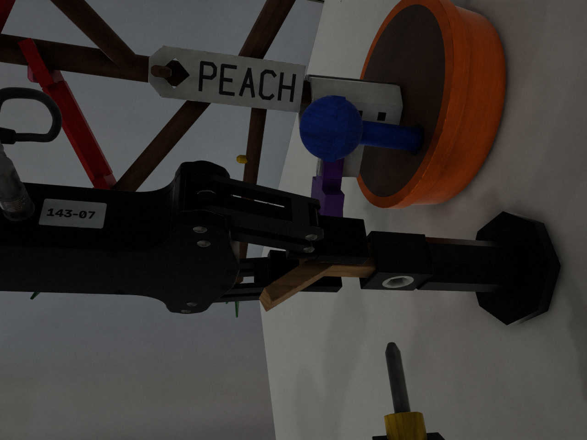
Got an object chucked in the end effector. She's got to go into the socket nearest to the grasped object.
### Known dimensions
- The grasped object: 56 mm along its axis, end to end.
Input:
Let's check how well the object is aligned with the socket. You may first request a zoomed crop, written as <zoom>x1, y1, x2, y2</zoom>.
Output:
<zoom>320, 230, 490, 400</zoom>
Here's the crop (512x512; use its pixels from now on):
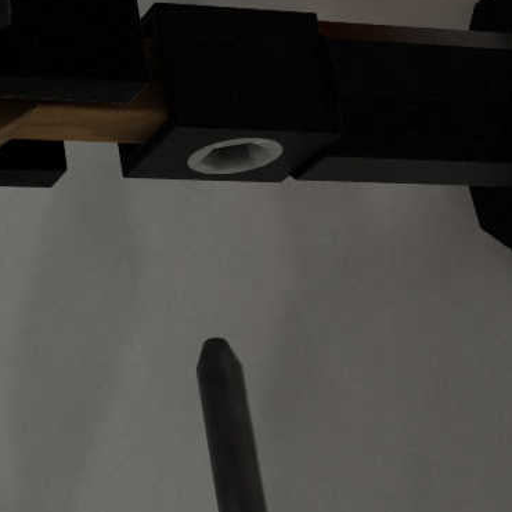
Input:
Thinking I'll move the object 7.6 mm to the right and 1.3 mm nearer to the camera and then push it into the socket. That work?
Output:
Yes. It's already straight, so go ahead.
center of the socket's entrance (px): (234, 156)
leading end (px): (214, 339)
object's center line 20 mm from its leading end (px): (239, 488)
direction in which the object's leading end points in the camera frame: [-0.06, -0.86, 0.50]
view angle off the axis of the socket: 70 deg
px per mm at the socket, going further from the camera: 2.4
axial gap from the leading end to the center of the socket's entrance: 26.0 mm
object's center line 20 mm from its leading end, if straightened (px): (241, 488)
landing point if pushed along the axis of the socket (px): (183, 167)
